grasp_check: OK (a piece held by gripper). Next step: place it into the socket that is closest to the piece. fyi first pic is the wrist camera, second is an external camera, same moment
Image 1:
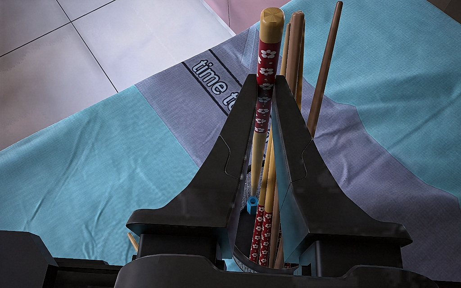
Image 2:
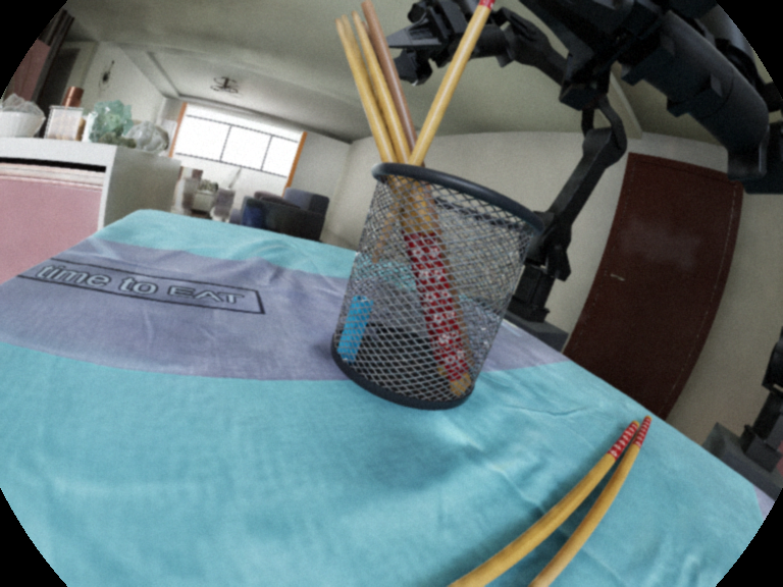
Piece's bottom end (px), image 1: [253, 195]
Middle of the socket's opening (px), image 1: [252, 201]
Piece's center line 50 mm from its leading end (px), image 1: [254, 180]
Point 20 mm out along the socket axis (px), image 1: [253, 194]
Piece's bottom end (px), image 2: [373, 263]
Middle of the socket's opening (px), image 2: [363, 299]
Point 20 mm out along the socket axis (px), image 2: [376, 260]
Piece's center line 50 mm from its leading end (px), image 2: [414, 164]
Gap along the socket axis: 18.1 mm
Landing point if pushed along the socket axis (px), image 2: [362, 298]
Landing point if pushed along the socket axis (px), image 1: [252, 200]

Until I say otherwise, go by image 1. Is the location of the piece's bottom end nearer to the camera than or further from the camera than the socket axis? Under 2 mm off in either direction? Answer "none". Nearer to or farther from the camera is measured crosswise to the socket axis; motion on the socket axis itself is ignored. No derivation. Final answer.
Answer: none

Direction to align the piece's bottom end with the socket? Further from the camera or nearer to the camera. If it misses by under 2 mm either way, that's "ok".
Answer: ok

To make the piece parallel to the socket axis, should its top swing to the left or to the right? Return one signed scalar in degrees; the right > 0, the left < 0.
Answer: -1

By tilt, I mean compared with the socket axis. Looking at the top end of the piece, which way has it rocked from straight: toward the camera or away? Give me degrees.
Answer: Toward the camera, 4°

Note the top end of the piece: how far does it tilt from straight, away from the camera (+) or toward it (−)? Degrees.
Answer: -4°
